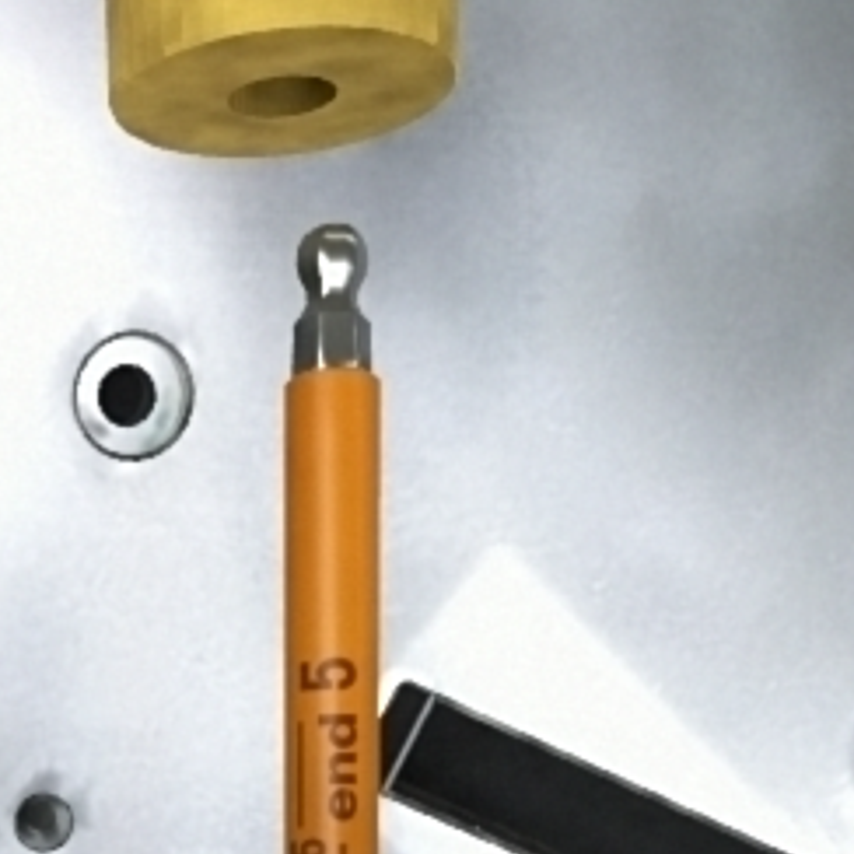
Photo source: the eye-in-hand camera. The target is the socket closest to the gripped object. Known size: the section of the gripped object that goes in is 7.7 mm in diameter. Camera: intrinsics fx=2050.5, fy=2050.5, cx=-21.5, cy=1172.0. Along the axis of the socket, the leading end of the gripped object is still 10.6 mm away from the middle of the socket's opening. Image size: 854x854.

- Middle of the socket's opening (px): (282, 97)
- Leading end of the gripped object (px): (332, 231)
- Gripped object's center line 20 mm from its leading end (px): (332, 485)
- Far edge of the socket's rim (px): (283, 117)
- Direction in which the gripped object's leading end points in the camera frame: [-0.01, -1.00, -0.08]
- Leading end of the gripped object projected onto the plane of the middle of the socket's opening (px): (330, 91)
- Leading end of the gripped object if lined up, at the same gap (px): (284, 235)

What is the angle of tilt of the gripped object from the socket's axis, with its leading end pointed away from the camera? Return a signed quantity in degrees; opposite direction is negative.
+3

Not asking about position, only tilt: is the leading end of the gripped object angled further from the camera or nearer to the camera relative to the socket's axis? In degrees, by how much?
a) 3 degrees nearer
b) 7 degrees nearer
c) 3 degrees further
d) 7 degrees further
c

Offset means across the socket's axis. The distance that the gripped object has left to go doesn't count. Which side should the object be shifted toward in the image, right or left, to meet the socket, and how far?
Left, 3.8 mm

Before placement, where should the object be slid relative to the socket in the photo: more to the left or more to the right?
It should be slid more to the left.
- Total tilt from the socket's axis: 4 degrees
